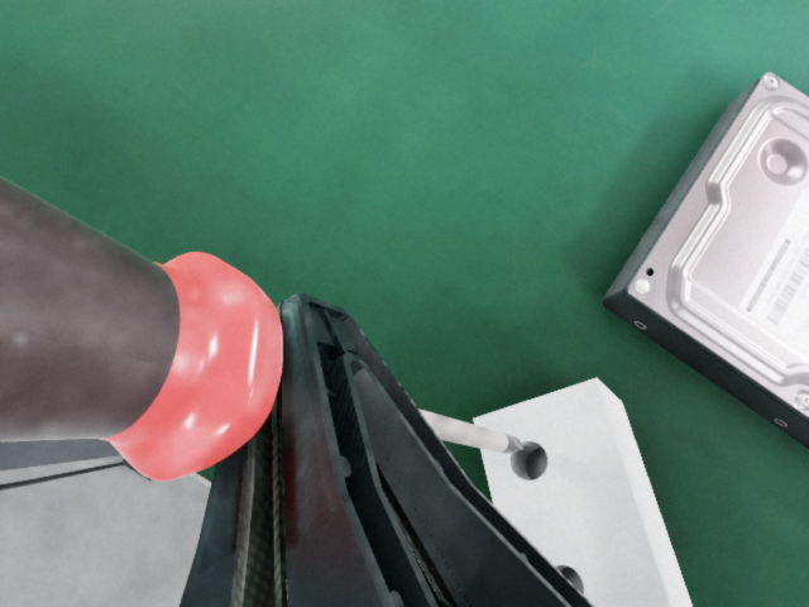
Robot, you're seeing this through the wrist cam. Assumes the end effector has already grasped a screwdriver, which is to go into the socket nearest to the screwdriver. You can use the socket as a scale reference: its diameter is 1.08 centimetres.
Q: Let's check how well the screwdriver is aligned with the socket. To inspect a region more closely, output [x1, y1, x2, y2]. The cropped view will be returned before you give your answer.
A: [470, 400, 600, 530]
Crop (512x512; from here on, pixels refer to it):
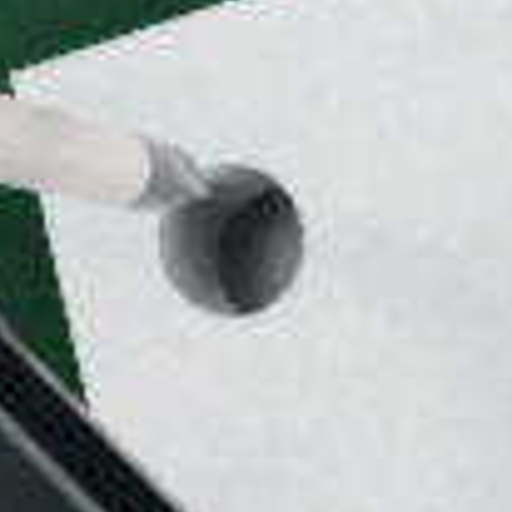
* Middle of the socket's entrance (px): (230, 239)
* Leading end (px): (198, 188)
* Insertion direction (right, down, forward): [0.47, 0.31, 0.82]
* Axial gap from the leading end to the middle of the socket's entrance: 16.7 mm
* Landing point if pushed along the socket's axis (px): (276, 221)
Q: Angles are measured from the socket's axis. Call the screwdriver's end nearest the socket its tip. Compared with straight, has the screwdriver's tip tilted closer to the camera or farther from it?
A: Closer to the camera.
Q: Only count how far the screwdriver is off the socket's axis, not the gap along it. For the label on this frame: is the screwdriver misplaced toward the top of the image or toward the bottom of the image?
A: Top
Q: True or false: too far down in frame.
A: False
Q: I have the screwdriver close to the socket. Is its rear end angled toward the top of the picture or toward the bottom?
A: Bottom
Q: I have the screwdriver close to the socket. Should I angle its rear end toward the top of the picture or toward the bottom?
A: Top
